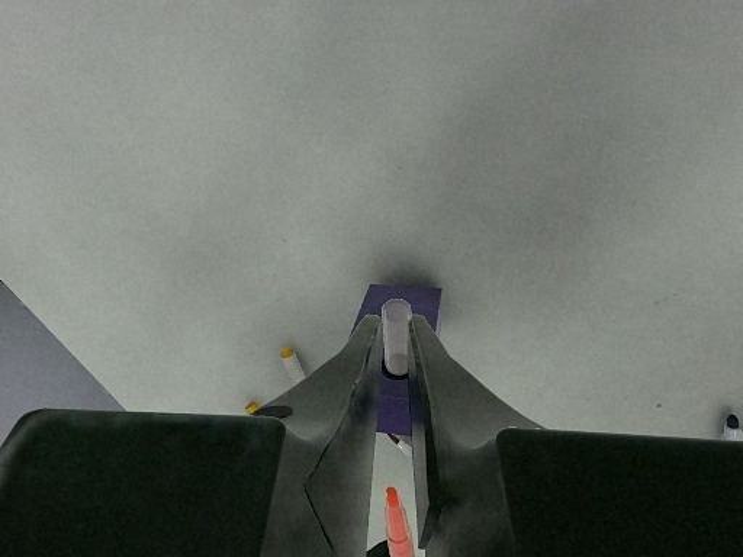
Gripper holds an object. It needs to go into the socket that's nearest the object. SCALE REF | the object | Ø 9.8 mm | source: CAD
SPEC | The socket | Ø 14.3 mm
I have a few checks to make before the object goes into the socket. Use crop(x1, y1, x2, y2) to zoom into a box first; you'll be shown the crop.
crop(320, 240, 490, 410)
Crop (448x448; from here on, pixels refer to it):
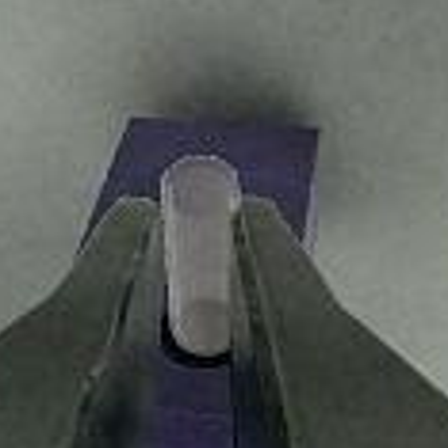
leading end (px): (205, 323)
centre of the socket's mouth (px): (206, 332)
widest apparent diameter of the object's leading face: 69 px
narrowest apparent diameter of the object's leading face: 62 px
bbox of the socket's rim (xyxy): [156, 298, 257, 368]
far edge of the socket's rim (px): (204, 298)
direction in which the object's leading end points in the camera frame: [0.07, 0.62, 0.78]
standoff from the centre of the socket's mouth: 2 mm
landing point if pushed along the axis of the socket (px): (206, 332)
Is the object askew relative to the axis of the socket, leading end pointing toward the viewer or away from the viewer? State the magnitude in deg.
19.3 deg away
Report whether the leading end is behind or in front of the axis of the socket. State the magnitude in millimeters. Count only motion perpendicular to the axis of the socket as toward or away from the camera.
0 mm
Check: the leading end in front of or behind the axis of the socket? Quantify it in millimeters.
0 mm
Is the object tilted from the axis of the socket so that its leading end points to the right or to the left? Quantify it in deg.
0.3 deg left
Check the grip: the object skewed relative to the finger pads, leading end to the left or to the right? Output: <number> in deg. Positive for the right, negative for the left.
1.3
